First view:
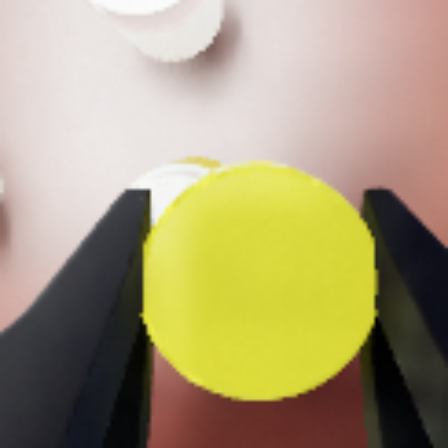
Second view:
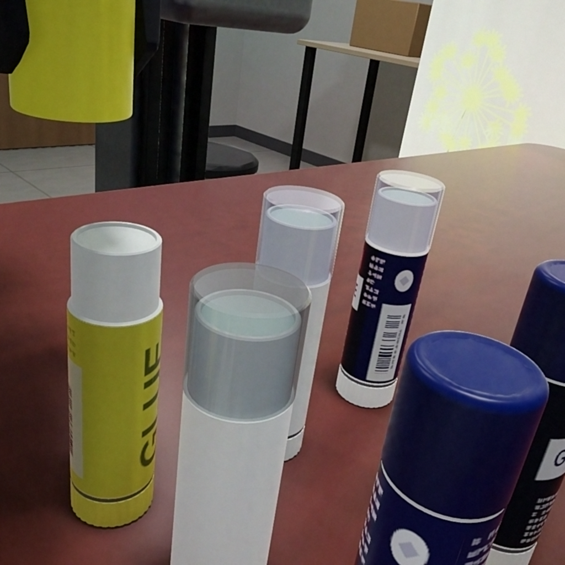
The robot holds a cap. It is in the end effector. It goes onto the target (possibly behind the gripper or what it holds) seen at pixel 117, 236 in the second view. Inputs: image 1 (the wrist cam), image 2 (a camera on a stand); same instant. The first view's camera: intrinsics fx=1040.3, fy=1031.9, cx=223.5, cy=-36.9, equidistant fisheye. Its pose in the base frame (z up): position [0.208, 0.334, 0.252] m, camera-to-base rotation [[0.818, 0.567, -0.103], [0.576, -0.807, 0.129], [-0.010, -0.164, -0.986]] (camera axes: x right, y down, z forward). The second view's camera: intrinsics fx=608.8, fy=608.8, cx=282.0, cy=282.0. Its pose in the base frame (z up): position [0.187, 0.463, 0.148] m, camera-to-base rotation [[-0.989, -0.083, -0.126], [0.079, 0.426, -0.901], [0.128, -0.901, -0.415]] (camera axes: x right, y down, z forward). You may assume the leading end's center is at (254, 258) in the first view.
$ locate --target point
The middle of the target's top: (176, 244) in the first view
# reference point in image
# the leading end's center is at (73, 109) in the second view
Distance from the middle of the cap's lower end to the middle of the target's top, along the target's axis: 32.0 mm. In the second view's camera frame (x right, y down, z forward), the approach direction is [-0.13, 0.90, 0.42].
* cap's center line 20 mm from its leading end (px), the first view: (258, 279)
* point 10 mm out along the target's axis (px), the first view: (172, 251)
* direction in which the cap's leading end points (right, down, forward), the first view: [0.01, 0.17, 0.99]
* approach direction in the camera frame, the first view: [0.01, 0.16, 0.99]
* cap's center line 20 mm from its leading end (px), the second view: (71, 10)
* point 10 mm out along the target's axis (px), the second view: (117, 198)
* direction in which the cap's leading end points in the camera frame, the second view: [-0.13, 0.90, 0.42]
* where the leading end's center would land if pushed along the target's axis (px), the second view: (75, 245)
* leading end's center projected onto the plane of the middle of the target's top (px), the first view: (250, 234)
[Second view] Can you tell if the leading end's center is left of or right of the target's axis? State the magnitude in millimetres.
left, 9.9 mm
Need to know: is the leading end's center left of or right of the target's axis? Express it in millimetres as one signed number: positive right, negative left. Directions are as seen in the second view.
-9.9
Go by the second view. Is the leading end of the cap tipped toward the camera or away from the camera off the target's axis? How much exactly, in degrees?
0°
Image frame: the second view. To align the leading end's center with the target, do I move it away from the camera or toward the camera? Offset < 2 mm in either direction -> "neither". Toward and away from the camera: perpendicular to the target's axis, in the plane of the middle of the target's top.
away
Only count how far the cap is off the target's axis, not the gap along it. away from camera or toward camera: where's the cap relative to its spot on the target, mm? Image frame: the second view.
toward camera, 6.3 mm
